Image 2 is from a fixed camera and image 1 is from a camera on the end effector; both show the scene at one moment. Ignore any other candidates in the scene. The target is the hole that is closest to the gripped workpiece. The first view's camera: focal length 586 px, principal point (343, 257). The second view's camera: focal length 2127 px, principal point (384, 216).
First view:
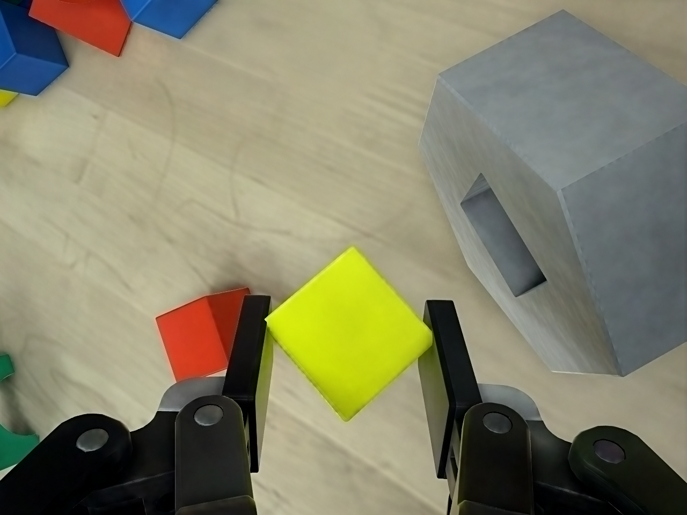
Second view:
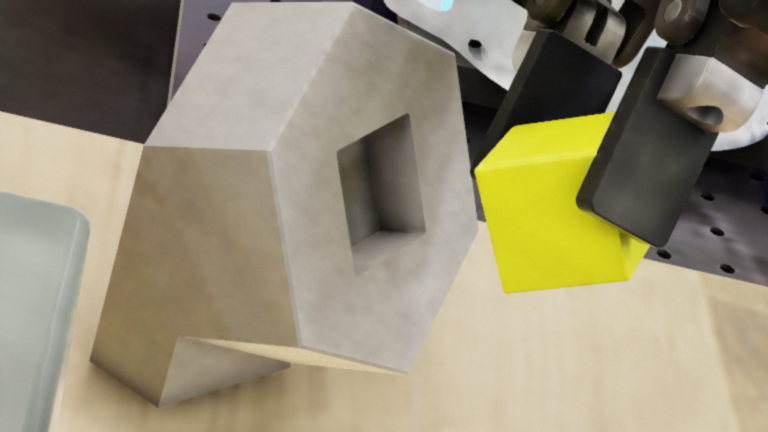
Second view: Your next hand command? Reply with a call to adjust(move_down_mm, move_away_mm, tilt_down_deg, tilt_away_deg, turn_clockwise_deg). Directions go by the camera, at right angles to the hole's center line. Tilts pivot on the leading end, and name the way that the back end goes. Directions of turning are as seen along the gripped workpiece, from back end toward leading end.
adjust(-1.9, -1.0, 10, -10, 2)

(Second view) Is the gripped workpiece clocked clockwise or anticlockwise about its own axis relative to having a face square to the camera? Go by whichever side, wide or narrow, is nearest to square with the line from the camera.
Anticlockwise

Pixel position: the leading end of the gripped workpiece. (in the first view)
(389, 301)

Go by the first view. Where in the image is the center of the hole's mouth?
(499, 239)

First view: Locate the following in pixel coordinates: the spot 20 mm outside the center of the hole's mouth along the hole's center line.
(432, 276)

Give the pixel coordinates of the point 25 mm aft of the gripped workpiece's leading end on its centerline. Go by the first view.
(315, 365)

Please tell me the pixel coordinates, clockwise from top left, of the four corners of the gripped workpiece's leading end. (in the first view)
(353, 243), (439, 338), (419, 350), (348, 271)

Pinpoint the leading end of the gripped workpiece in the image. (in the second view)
(507, 208)

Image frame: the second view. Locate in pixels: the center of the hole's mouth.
(382, 193)

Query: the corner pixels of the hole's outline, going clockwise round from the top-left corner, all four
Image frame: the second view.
(335, 151), (409, 111), (426, 233), (355, 278)

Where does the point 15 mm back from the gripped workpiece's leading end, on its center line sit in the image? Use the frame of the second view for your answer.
(572, 200)

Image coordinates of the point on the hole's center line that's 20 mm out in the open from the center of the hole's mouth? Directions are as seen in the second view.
(457, 197)

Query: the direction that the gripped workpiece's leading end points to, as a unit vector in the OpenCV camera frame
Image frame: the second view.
[-0.91, 0.11, 0.39]

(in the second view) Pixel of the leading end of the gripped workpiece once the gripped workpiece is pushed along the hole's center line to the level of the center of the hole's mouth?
(384, 202)

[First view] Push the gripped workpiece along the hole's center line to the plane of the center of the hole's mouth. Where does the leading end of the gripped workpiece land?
(498, 242)

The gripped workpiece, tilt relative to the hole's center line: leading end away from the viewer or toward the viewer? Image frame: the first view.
Away

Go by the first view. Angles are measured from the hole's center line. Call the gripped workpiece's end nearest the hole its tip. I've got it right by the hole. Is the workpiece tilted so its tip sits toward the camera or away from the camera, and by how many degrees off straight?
Tip away from the camera, 6°
